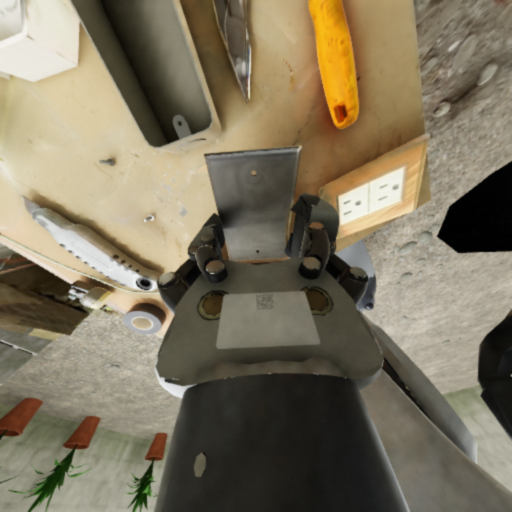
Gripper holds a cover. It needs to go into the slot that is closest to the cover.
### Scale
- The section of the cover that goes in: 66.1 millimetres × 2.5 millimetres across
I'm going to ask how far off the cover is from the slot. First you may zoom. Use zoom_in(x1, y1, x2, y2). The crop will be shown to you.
zoom_in(180, 130, 360, 310)
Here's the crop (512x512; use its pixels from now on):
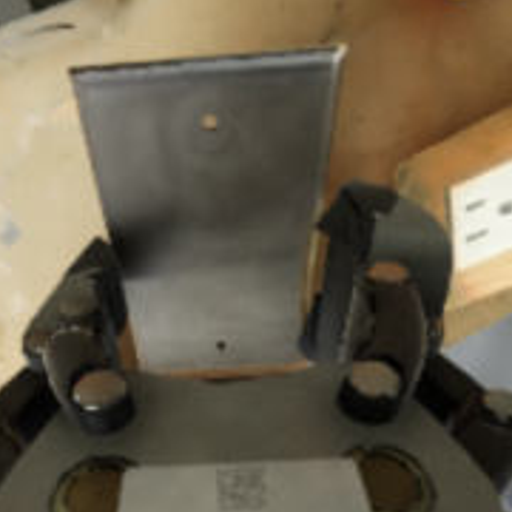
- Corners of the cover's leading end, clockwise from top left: [143, 370], [298, 361], [299, 366], [142, 375]
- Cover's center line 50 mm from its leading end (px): [217, 268]
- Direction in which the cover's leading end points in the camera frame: [0.03, 0.69, 0.72]
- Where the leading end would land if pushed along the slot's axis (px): [221, 374]
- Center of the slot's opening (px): [215, 384]
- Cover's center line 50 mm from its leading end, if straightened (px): [216, 268]
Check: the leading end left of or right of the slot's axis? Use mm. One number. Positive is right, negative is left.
+2.8
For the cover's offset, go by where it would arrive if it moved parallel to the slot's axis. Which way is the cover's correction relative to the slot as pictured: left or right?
Left
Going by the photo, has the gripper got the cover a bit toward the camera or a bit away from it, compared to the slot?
A bit away from the camera, 5.4 mm.
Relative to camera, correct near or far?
Near
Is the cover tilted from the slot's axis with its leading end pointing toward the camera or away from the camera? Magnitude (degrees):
Toward, 0.2°
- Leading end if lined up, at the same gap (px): [215, 378]
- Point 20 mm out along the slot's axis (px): [213, 350]
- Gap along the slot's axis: 3.8 mm
